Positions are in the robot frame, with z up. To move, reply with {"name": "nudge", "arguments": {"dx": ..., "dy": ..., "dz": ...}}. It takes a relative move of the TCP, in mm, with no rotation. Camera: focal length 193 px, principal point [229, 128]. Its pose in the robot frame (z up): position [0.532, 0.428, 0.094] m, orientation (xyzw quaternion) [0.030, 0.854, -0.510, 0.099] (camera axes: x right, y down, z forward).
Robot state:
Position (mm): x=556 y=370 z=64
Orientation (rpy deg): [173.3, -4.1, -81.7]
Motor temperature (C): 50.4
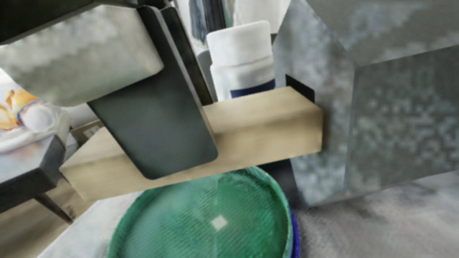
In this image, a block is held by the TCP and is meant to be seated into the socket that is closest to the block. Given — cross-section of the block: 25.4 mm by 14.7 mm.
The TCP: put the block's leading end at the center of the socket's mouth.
{"name": "nudge", "arguments": {"dx": 0, "dy": -10, "dz": 2}}
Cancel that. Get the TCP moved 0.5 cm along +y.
{"name": "nudge", "arguments": {"dx": 0, "dy": 5, "dz": 0}}
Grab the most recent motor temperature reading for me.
50.4 C
